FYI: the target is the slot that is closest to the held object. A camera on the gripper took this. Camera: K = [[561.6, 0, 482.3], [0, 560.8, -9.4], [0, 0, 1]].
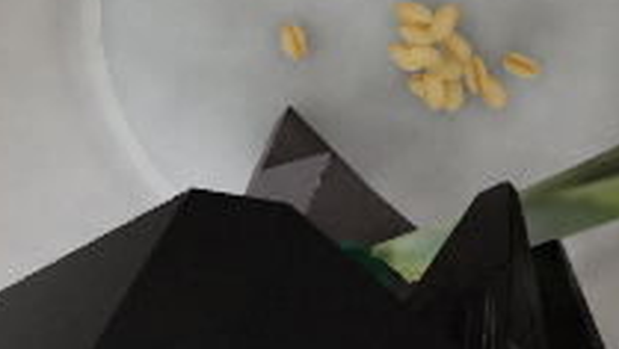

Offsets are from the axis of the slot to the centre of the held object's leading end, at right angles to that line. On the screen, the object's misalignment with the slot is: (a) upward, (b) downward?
(a) upward
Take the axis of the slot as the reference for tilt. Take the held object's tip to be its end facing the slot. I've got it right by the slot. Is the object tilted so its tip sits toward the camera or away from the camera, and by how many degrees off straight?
Tip toward the camera, 3°
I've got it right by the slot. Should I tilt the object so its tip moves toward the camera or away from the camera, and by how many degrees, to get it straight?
Tip away from the camera, 3°
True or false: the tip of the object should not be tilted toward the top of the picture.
False
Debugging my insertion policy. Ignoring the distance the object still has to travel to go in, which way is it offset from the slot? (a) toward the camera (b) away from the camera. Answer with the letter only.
b
